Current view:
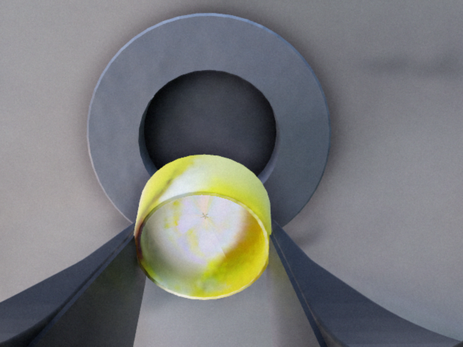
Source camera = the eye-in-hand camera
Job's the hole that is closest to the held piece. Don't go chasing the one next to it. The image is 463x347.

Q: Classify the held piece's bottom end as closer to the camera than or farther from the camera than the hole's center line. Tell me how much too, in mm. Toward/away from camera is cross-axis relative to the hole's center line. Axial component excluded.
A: farther, 20 mm
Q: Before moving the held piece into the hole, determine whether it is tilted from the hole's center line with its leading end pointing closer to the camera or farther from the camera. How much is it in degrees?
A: closer, 11 degrees
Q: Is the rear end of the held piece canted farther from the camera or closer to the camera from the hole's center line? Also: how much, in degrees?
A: farther, 11 degrees
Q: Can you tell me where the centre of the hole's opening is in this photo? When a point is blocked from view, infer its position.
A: [209, 142]
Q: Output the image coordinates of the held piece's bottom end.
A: [205, 210]
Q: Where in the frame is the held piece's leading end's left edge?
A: [139, 206]
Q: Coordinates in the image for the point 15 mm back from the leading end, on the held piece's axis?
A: [203, 241]
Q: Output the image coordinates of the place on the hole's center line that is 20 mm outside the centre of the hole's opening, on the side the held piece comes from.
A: [208, 161]
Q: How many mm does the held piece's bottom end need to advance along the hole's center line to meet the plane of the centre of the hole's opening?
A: Unclear when looking along the axis: probably 2 to 17 mm. A side view would settle it.
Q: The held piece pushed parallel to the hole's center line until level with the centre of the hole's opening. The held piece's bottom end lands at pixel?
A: [205, 204]
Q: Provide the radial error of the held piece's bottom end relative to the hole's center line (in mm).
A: 20 mm
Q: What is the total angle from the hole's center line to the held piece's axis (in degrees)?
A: 11 degrees
